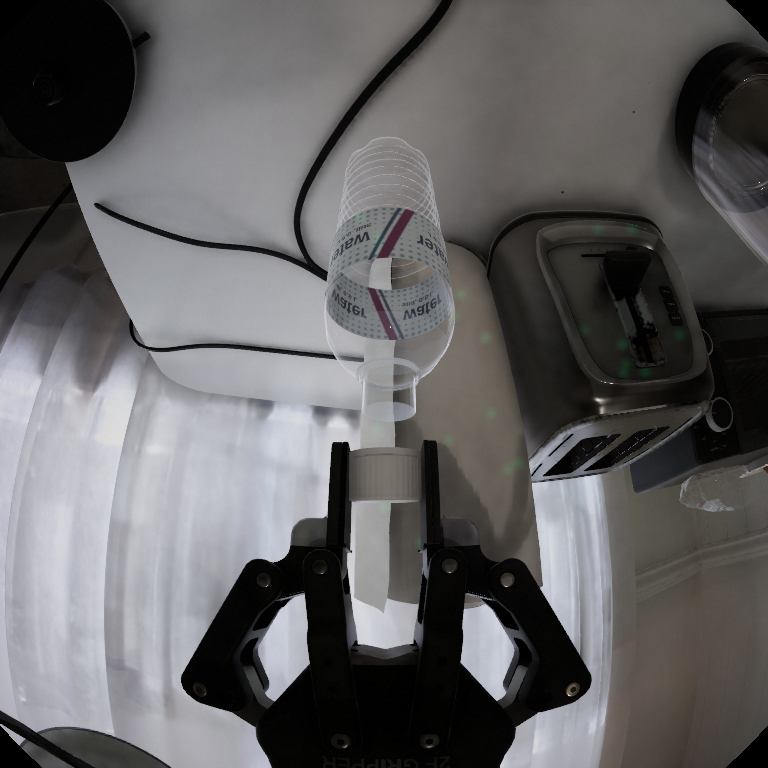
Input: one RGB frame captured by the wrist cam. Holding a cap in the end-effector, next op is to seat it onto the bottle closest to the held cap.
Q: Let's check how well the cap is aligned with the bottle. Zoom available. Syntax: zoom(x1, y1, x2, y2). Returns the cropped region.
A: zoom(330, 380, 510, 560)
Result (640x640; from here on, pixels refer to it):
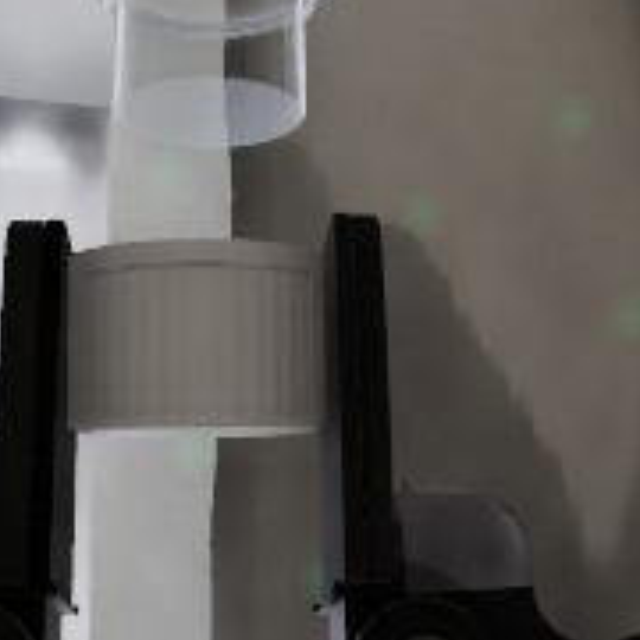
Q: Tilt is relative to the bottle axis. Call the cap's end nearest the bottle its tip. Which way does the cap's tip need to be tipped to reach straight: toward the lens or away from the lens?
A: Away from the lens, by 5.1°.
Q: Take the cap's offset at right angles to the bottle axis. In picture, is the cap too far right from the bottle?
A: No
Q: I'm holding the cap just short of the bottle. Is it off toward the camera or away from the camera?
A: It's off toward the camera.
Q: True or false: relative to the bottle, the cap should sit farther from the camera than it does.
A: True
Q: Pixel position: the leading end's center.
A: [194, 263]
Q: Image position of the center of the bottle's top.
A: [208, 116]
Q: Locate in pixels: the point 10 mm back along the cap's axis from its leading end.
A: [195, 356]
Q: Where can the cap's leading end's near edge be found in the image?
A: [193, 238]
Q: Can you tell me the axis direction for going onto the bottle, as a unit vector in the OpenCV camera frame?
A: [0.00, -0.89, 0.45]
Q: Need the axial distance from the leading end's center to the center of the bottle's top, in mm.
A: 19
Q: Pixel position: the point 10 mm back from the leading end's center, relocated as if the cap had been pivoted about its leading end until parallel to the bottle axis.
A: [193, 355]
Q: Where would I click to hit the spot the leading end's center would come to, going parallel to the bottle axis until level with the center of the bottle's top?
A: [194, 98]
